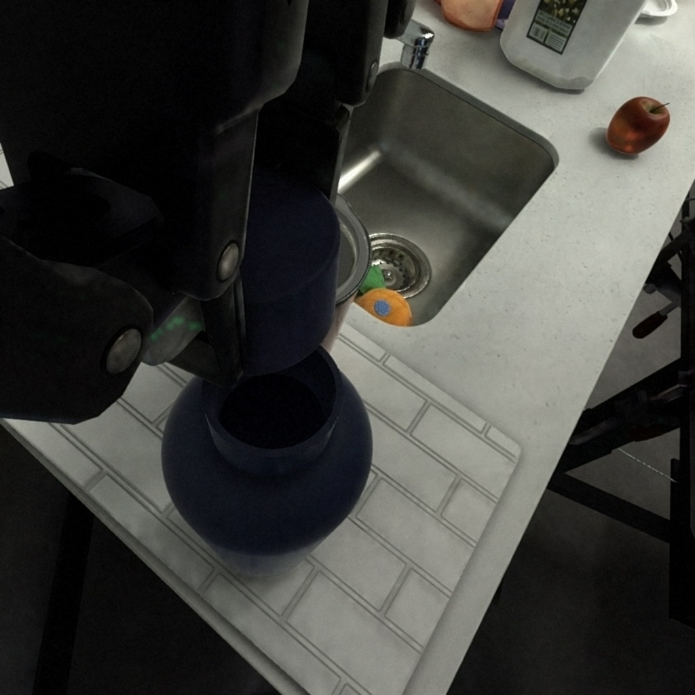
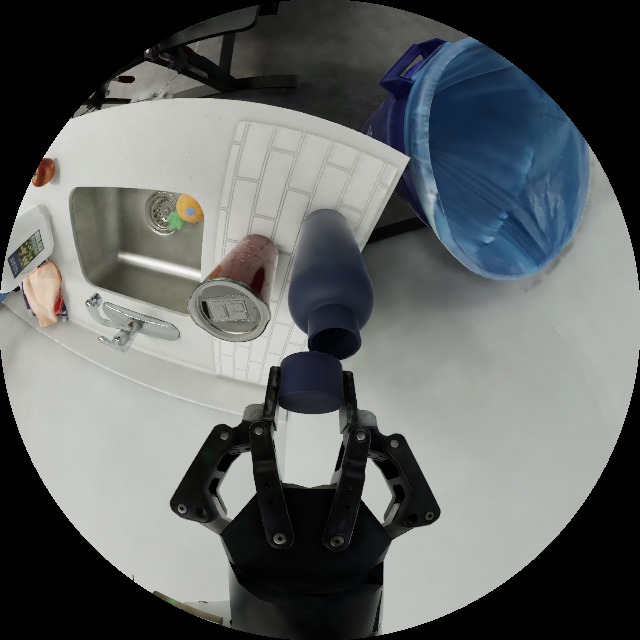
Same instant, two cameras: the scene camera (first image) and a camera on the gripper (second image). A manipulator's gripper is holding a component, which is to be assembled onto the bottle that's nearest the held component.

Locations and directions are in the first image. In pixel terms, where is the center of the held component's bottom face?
[253, 305]
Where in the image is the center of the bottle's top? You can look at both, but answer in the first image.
[274, 388]
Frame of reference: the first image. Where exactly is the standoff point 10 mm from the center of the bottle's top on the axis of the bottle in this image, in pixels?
[275, 371]
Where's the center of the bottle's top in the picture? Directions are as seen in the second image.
[334, 344]
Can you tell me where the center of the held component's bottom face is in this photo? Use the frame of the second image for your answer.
[311, 367]
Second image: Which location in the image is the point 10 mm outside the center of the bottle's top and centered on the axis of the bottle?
[335, 356]
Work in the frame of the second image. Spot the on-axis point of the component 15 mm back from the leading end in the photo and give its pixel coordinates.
[310, 387]
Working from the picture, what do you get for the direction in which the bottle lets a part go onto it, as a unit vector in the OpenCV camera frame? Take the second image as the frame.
[-0.01, -0.68, 0.73]
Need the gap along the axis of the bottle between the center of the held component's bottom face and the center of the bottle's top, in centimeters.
1.0
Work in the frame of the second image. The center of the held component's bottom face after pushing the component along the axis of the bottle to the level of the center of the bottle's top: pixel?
[311, 356]
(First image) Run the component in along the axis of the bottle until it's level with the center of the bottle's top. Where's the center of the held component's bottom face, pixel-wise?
[254, 325]
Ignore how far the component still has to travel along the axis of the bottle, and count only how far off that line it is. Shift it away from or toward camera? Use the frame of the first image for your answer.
Toward
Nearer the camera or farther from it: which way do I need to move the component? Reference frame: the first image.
Nearer the camera.
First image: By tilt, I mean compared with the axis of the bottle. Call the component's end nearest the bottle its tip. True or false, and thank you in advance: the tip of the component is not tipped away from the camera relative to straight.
True
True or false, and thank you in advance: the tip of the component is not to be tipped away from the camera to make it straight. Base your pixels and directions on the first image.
False
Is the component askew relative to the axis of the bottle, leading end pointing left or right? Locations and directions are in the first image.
right
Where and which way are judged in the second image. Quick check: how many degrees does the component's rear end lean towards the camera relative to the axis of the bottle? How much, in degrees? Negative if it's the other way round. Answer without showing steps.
-5.8
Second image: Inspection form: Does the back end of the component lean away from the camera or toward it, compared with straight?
The back end leans 5.8° away from the camera.
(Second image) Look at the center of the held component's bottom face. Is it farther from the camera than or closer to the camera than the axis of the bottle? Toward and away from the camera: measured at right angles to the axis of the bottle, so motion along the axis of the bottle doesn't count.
farther
